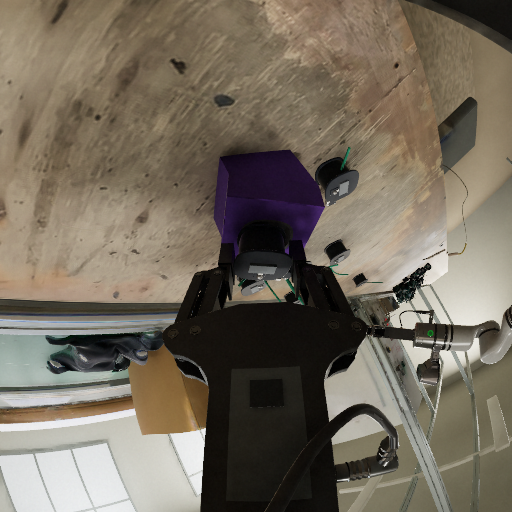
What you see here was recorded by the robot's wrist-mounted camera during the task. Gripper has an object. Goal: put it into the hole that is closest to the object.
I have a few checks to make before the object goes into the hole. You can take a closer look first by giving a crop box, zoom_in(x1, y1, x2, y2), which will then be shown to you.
zoom_in(190, 180, 320, 310)
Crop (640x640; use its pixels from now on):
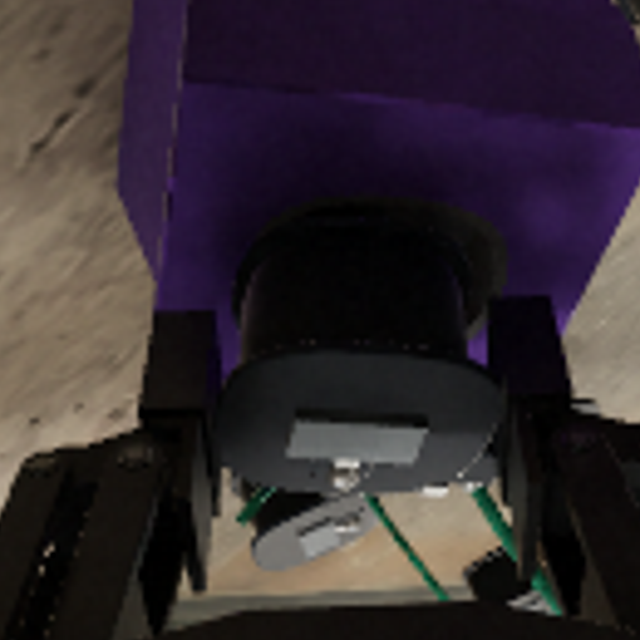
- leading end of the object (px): (350, 289)
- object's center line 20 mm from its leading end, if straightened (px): (355, 415)

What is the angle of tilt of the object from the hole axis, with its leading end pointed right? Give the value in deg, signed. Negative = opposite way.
0

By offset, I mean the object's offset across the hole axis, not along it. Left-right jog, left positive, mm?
-3 mm

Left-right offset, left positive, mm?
3 mm

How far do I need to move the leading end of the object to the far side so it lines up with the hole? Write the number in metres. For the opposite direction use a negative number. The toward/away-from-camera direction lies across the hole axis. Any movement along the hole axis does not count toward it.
0.002

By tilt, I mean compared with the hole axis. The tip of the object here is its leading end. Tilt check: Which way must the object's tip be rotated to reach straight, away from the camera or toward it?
The tip must be rotated 3° away from the camera.

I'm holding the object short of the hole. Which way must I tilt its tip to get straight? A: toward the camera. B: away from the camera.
B
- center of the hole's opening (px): (373, 286)
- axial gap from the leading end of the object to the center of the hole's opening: 0.002 m
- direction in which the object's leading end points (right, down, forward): [-0.02, -0.85, 0.53]
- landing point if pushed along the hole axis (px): (349, 277)
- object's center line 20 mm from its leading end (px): (355, 420)
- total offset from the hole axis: 0.004 m
